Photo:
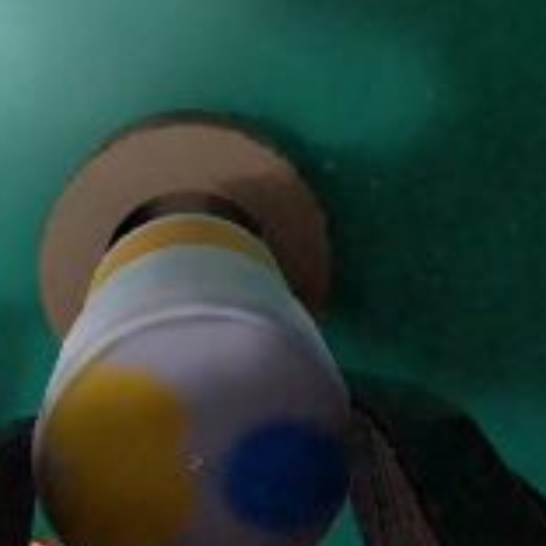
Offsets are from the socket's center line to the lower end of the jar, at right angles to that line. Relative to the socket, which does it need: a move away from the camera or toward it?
away
